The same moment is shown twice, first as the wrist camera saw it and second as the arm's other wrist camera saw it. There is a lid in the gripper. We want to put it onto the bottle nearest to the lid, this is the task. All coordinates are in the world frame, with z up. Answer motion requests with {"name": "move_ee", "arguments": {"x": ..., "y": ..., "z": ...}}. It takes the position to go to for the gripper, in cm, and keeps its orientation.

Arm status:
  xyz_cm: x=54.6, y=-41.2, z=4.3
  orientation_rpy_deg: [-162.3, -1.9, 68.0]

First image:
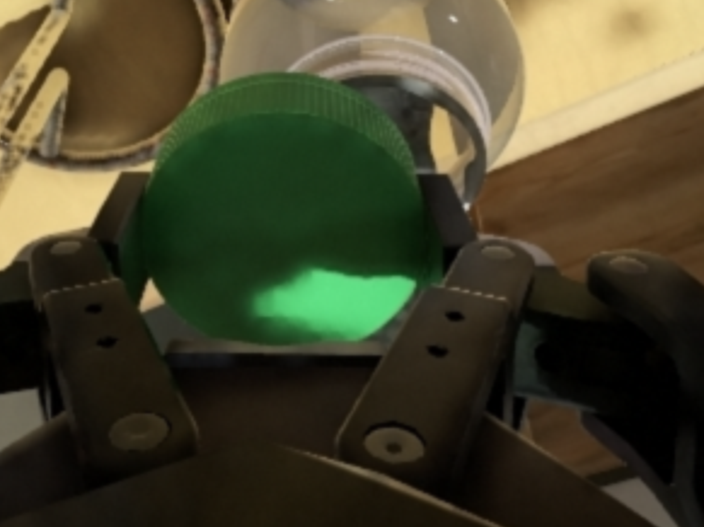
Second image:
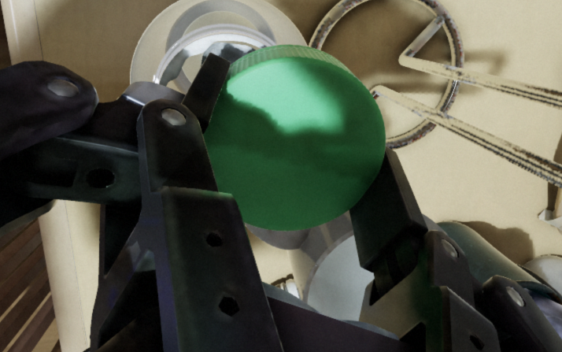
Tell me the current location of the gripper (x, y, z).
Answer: x=54.6, y=-41.2, z=4.3
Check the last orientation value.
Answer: [-162.3, -1.9, 68.0]
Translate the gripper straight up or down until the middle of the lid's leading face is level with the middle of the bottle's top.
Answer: {"name": "move_ee", "arguments": {"x": 54.6, "y": -41.2, "z": 3.7}}
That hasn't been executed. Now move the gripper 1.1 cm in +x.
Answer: {"name": "move_ee", "arguments": {"x": 55.7, "y": -41.2, "z": 4.3}}
